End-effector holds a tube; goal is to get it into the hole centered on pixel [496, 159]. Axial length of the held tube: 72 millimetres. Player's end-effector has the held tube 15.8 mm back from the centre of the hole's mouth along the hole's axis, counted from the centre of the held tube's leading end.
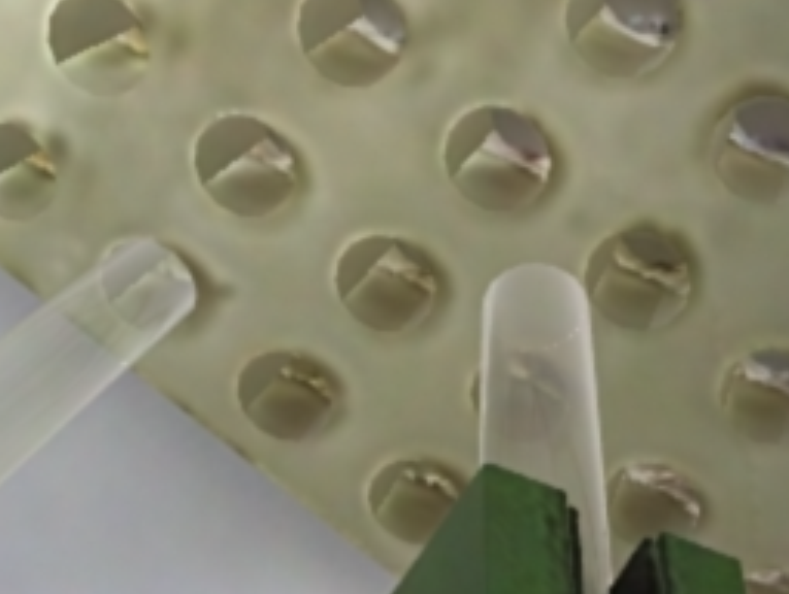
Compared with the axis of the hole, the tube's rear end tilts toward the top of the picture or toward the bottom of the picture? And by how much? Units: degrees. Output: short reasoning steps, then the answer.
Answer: Leading end at (535, 307)
30 mm back along its center line: (541, 479)
If it were straight, that would be at (461, 431)
The difference has a component of 48.5 px toward the bottom of the picture
At about 9.78 px/mm, that's 48.5 / 9.78 = 5.0 mm
Its rear end leans asin(5.0 / 30) = 10° that way, so its leading end points toward the top of the picture
Final answer: 10° down
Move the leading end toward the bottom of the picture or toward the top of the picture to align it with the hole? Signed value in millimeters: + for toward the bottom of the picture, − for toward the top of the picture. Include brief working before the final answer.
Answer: Leading end at (535, 307), hole at (496, 159)
Gap along the axis ≈ 15.8 mm
Pushed straight in, it lands at (565, 256)
Its miss has a component of 93.0 px toward the bottom of the picture
Scale that way ≈ 8.41 px/mm
Offset = 93.0 / 8.41 = 11.1 mm
Final answer: -11.1
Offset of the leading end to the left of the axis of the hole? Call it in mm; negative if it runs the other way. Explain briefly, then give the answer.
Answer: Leading end at (535, 307), hole at (496, 159)
Gap along the axis ≈ 15.8 mm
Pushed straight in, it lands at (565, 256)
Its miss has a component of 66.9 px to the right
Scale that way ≈ 8.56 px/mm
Offset = 66.9 / 8.56 = 7.8 mm
Final answer: -7.8
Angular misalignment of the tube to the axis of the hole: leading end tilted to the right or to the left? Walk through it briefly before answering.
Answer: Leading end at (535, 307)
30 mm back along its center line: (541, 479)
If it were straight, that would be at (461, 431)
The difference has a component of 74.9 px to the right
At about 10.75 px/mm, that's 74.9 / 10.75 = 7.0 mm
Its rear end leans asin(7.0 / 30) = 13° that way, so its leading end points to the left
Final answer: Left
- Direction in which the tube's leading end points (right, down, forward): [-0.06, -0.60, 0.80]
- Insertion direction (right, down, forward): [0.18, -0.46, 0.87]
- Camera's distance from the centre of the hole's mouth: 18.2 cm
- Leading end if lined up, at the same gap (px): (459, 203)
